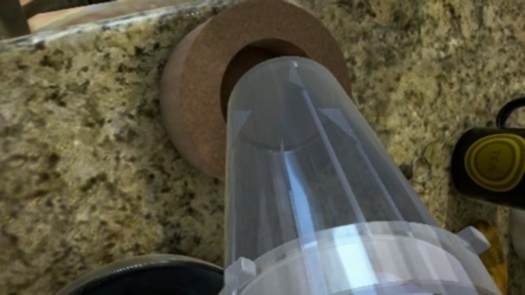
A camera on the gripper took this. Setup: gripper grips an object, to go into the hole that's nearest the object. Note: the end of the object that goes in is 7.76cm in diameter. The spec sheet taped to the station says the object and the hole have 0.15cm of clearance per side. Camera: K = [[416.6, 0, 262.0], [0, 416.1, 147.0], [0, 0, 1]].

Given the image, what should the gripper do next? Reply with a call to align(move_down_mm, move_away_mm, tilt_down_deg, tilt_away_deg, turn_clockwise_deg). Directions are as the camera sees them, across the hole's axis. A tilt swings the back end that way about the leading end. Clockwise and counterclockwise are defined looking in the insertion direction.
align(-6.4, 6.7, -33, 19, 0)
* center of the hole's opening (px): x=274, y=97
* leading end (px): x=284, y=106
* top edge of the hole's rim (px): x=271, y=38
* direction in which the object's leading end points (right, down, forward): [-0.13, -0.63, 0.77]
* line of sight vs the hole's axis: 28°
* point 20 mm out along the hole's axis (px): x=289, y=96
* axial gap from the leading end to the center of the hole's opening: 25.1 mm
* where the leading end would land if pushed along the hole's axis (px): x=266, y=107
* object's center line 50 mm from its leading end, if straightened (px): x=330, y=105
